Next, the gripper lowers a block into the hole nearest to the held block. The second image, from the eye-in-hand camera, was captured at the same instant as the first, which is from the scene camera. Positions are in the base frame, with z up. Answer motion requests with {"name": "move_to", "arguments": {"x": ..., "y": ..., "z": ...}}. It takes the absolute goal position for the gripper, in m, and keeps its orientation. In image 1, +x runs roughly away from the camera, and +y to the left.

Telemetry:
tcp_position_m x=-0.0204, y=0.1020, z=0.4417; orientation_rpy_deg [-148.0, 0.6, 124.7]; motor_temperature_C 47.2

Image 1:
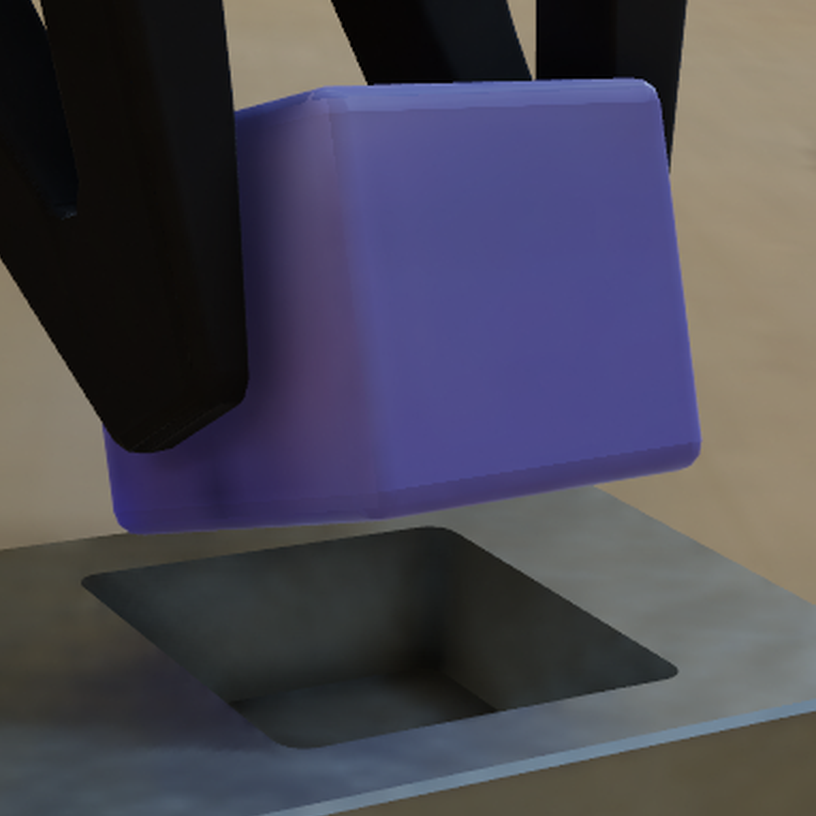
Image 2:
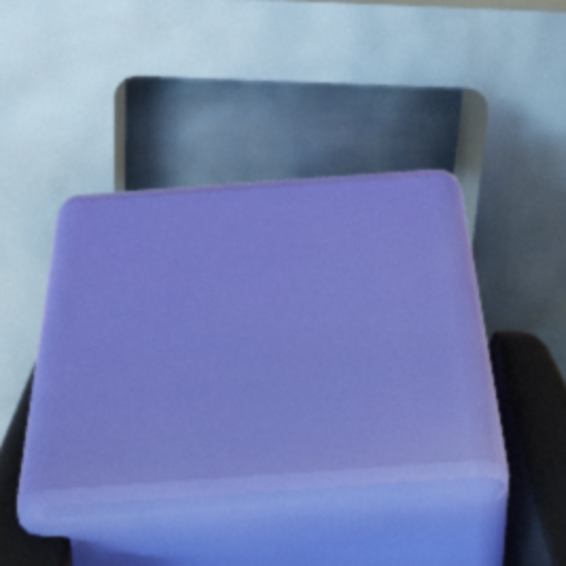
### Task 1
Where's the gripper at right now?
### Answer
x=-0.0204, y=0.1020, z=0.4417
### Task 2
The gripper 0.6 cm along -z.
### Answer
{"name": "move_to", "arguments": {"x": -0.0204, "y": 0.1020, "z": 0.4357}}
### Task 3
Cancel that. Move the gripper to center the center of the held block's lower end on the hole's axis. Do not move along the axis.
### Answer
{"name": "move_to", "arguments": {"x": -0.0211, "y": 0.1038, "z": 0.4417}}
